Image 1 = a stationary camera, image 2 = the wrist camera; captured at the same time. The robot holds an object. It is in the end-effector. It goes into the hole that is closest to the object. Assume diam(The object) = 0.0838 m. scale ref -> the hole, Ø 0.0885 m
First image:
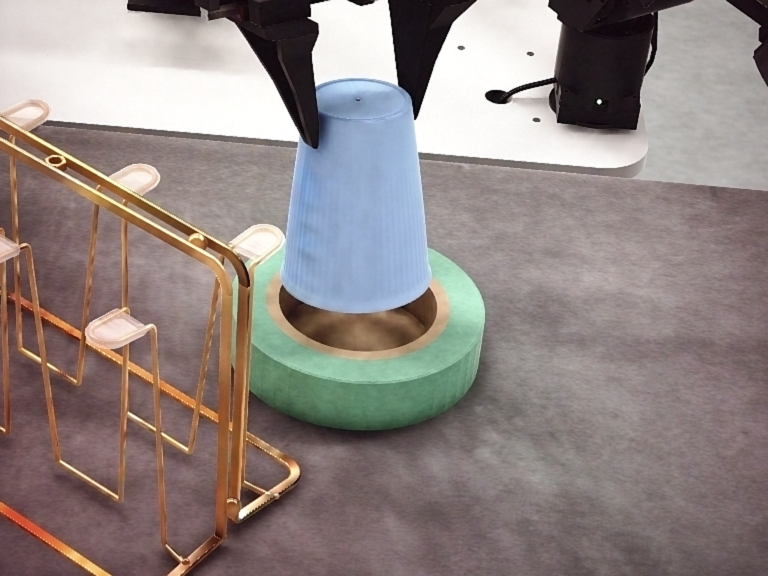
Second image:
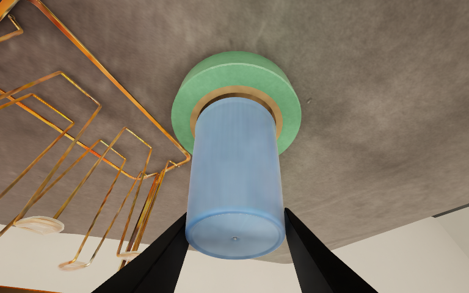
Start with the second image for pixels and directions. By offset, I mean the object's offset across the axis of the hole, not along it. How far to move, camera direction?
4 mm away from the camera.
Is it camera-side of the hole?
Yes.
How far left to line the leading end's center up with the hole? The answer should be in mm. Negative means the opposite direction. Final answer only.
-1
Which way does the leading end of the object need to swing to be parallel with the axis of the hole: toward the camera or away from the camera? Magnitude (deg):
8° toward
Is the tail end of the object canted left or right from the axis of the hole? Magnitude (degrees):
1° left
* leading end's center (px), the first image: (355, 275)
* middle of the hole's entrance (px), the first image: (358, 301)
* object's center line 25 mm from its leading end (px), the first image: (356, 235)
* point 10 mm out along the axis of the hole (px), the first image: (359, 287)
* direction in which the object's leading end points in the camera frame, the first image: [-0.02, 0.87, 0.50]
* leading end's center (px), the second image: (235, 135)
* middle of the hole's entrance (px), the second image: (236, 129)
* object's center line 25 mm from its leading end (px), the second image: (235, 150)
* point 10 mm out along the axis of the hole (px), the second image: (236, 134)
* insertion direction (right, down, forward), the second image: [-0.01, -0.70, 0.72]
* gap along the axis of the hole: 16 mm
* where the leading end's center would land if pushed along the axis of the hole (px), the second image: (235, 126)
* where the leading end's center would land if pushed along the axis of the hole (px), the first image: (353, 298)
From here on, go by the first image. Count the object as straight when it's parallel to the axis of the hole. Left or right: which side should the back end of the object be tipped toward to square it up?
Right
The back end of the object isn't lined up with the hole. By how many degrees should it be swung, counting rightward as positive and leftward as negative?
+4°
